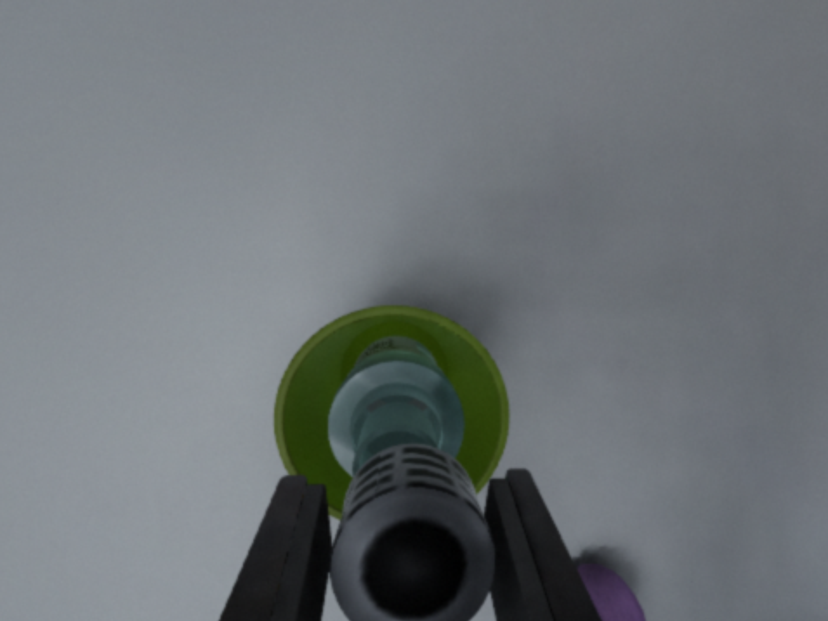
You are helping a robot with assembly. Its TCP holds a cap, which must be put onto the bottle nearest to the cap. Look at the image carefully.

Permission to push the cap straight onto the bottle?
No. Tilt the cap's back end 6° to the far side, pivoting on its leading end. Shift the cap 2.2 mm left and 5.9 mm to the near side. Then slide it straight on.

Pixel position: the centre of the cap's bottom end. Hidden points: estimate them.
(411, 508)

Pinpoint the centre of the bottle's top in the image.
(398, 468)

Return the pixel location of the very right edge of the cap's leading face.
(476, 502)

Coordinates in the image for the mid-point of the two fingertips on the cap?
(409, 513)

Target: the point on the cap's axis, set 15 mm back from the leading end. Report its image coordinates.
(413, 543)

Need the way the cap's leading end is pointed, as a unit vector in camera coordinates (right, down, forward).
[-0.11, -0.06, 0.99]

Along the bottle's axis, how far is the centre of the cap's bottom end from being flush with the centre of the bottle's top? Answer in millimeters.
7.5 mm

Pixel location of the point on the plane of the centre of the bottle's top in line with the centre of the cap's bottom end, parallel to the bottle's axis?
(409, 492)
